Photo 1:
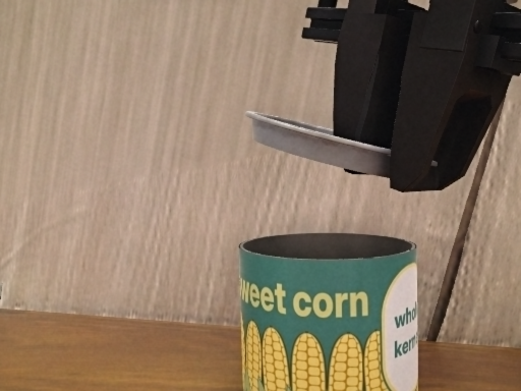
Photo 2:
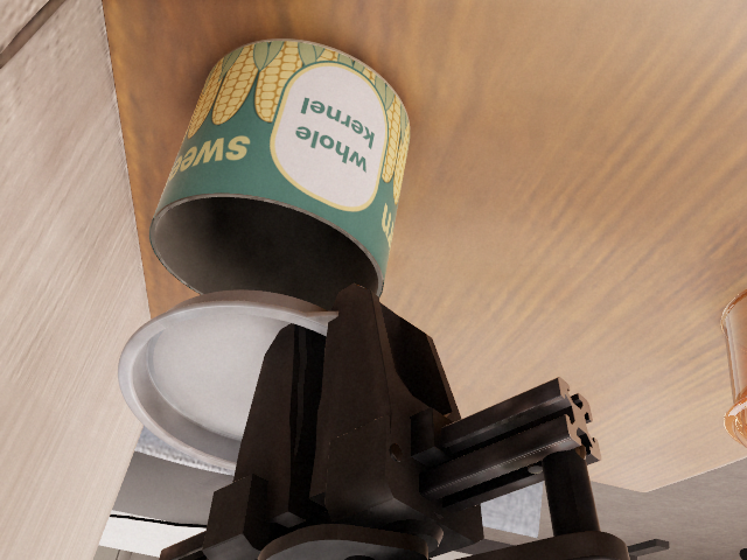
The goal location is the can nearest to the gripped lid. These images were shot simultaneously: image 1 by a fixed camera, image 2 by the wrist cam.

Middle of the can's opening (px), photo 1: [325, 245]
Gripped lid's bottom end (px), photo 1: [332, 157]
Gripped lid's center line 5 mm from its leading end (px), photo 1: [336, 143]
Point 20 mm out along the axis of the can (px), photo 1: [324, 191]
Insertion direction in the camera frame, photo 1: [0.03, 1.00, 0.06]
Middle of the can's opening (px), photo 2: [267, 266]
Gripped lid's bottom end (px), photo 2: [264, 374]
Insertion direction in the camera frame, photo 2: [0.16, -0.85, 0.49]
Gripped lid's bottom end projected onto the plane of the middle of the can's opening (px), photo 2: [292, 264]
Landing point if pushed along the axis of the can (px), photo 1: [334, 248]
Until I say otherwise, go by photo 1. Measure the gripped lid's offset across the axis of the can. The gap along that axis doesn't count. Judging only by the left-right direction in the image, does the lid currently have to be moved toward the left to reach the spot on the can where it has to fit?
Yes
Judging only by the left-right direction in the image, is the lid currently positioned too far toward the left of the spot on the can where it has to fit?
No
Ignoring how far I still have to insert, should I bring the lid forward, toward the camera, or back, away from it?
I should bring it back.
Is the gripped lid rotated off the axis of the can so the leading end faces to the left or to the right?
Left
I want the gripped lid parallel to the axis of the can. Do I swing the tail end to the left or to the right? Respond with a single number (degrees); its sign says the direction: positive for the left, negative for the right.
+16
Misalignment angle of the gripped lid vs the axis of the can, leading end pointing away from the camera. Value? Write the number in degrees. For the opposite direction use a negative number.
+5
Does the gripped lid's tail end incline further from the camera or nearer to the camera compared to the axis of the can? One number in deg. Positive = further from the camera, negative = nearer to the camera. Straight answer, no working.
-5
